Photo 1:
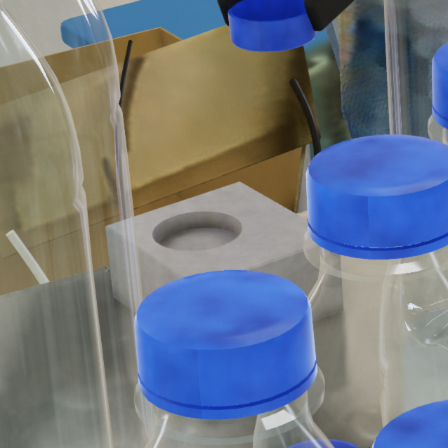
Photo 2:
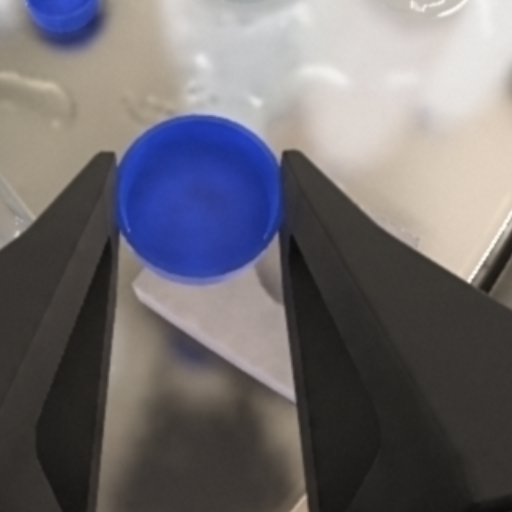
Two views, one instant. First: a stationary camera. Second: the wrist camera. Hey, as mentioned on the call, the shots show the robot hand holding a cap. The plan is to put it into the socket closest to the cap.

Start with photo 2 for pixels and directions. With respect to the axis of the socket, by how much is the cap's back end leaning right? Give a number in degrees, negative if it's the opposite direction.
+1
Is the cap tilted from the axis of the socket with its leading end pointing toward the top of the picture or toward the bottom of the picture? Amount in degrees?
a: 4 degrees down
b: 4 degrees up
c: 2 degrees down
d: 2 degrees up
d
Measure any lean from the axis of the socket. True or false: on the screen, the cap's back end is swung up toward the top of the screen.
False
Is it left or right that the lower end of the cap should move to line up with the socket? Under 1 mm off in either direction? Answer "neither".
Right
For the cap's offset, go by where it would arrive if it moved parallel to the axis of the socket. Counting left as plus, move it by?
-32 mm
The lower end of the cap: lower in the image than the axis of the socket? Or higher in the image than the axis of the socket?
Lower
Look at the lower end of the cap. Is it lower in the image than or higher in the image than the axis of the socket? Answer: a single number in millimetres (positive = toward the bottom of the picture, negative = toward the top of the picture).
+6
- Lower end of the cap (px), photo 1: [274, 39]
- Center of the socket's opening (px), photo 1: [197, 230]
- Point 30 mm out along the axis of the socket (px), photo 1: [190, 153]
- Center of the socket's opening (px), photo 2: [309, 259]
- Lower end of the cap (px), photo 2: [198, 210]
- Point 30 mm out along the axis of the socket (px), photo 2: [327, 231]
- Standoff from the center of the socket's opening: 72 mm
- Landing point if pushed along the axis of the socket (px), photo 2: [198, 283]
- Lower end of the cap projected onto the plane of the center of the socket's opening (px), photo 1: [287, 231]
